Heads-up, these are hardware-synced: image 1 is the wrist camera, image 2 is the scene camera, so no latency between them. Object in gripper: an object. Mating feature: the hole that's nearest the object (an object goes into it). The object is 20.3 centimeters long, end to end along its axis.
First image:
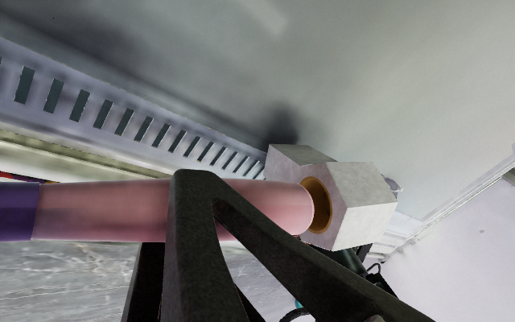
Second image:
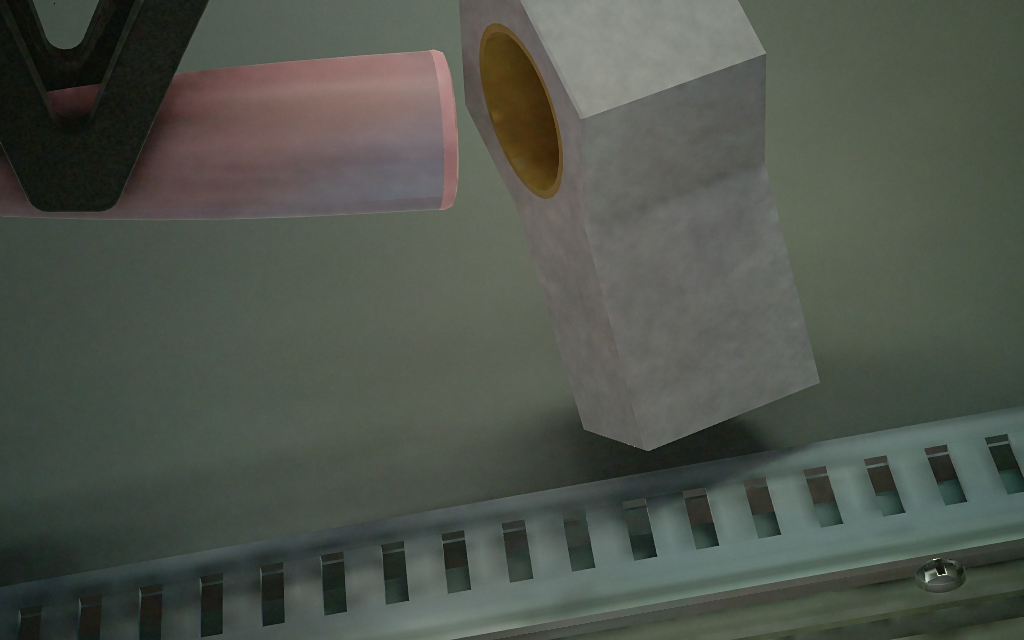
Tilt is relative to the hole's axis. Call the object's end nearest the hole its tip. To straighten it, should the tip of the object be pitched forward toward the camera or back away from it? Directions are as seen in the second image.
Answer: The tip should be pitched back away from the camera.
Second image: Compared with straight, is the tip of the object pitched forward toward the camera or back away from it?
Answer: The tip is pitched forward toward the camera.
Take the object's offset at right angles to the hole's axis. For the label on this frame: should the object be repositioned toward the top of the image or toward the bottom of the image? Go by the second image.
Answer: Bottom
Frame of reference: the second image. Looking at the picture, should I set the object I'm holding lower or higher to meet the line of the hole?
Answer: lower
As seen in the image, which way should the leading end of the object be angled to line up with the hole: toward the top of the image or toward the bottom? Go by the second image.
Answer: top
